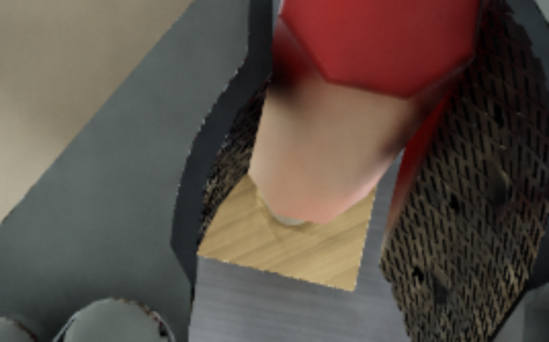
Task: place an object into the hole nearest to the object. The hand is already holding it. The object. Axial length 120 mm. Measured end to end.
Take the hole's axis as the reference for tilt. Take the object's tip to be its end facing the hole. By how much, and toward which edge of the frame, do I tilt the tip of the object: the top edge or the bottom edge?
10° toward the top edge
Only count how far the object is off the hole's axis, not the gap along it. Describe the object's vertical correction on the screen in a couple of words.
Move it up
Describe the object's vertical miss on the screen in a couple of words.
Too far down
